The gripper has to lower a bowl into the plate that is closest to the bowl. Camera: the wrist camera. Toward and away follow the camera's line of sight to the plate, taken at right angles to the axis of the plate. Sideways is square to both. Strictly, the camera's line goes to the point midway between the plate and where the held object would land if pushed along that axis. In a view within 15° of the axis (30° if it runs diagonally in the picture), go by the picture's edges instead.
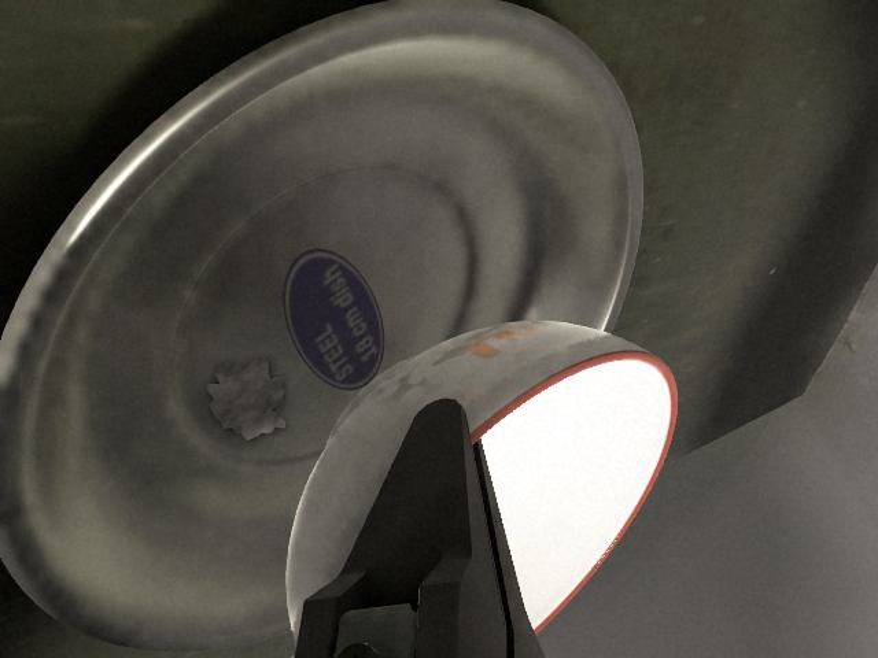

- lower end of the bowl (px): (401, 429)
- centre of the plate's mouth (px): (394, 381)
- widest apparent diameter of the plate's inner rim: 724 px
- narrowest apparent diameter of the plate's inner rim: 459 px
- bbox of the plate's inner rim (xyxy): [21, 32, 631, 636]
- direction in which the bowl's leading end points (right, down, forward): [-0.62, -0.52, 0.59]
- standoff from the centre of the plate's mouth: 9.6 mm
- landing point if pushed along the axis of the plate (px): (376, 403)
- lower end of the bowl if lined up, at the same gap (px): (419, 406)
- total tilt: 1 degree
